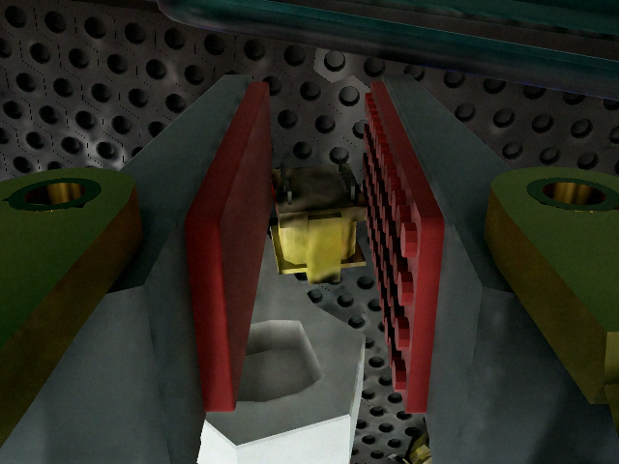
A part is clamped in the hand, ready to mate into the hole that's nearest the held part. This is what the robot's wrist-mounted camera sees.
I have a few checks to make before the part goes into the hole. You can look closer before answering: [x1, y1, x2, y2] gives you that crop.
[120, 94, 490, 464]
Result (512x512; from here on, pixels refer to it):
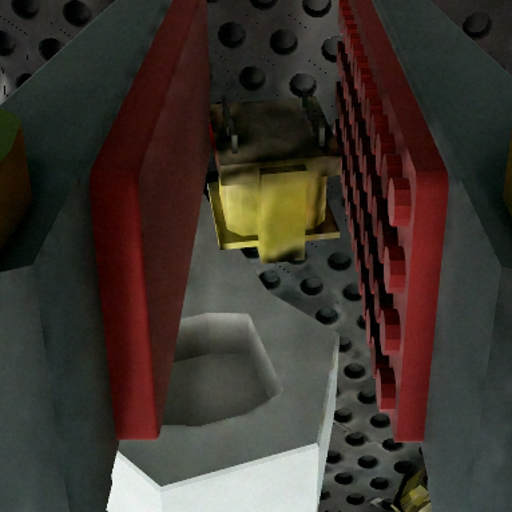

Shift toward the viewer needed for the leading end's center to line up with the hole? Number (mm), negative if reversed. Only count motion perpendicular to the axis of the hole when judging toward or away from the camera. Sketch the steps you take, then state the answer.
Leading end at (270, 220), hole at (203, 365)
Gap along the axis ≈ 32.5 mm
Pushed straight in, it lands at (271, 388)
Its miss has a component of 26.7 px toward the viewer
Scale that way ≈ 4.79 px/mm
Offset = 26.7 / 4.79 = 5.6 mm
So: -5.6

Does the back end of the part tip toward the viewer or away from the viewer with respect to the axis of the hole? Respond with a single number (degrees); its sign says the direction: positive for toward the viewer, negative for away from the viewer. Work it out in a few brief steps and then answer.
Leading end at (270, 220)
10 mm back along its center line: (271, 156)
If it were straight, that would be at (270, 156)
The difference has a component of 0.3 px away from the viewer
At about 4.29 px/mm, that's 0.3 / 4.29 = 0.1 mm
Its back end leans asin(0.1 / 10) = 1° that way, so its leading end points toward the viewer
So: -1

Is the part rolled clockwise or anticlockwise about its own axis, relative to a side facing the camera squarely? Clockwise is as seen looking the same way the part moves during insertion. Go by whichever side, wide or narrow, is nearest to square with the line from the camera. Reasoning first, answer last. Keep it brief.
Across its leading end, its midline runs from (213, 226) to (326, 214)
Square to the camera, that would run from (213, 220) to (328, 220)
So it's rolled about 10° anticlockwise
So: anticlockwise

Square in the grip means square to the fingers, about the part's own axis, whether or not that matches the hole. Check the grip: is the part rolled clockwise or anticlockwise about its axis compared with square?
anticlockwise

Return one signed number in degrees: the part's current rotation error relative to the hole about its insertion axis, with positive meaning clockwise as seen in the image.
9

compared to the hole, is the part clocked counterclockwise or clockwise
clockwise

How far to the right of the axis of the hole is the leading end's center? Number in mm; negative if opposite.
10.5

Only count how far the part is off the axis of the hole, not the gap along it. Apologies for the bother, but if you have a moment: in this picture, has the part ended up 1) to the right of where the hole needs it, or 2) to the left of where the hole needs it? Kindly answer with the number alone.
1
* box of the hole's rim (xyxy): [130, 312, 280, 426]
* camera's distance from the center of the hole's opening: 13.6 cm
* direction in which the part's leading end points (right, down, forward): [0.00, 0.83, 0.56]
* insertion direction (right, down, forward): [0.01, 0.82, 0.57]
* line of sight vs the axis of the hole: 44 degrees
